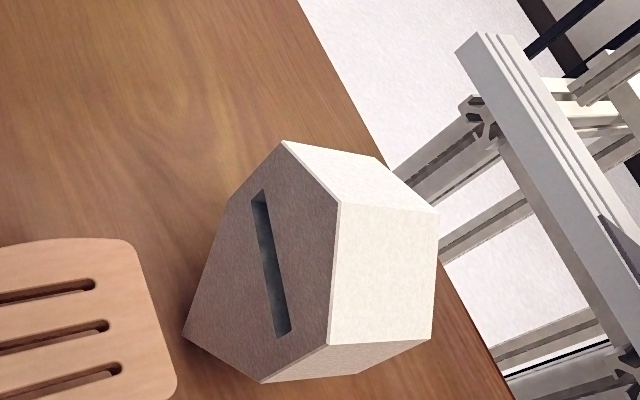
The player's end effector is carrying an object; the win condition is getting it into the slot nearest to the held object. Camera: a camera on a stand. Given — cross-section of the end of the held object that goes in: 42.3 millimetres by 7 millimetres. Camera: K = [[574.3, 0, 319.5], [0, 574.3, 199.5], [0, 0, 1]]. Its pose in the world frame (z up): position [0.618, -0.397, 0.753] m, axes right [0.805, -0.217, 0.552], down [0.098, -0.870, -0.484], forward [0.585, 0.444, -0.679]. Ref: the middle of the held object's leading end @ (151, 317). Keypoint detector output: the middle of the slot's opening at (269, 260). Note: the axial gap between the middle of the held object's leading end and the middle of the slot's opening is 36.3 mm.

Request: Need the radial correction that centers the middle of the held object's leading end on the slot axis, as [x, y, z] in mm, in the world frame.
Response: [0.0, 16.5, -1.7]

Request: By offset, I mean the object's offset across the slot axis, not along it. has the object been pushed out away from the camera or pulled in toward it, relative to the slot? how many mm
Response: pulled in toward the camera, 7.8 mm

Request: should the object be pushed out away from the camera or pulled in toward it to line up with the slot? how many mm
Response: pushed out away from the camera, 7.8 mm

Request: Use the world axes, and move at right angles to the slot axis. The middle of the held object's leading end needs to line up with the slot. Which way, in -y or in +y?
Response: +y

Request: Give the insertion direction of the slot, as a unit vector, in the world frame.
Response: [1.00, 0.00, 0.00]

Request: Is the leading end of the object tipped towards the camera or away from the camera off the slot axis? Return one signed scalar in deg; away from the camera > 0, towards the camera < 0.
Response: 6

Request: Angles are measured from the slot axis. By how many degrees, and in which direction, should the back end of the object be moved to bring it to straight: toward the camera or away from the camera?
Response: 6°, away from the camera

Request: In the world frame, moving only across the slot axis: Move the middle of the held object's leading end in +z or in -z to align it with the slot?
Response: -z
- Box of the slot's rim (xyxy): [250, 187, 292, 340]
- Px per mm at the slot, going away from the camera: 1.9
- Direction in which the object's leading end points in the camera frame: [0.73, -0.08, 0.68]
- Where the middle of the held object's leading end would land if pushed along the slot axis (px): (283, 314)
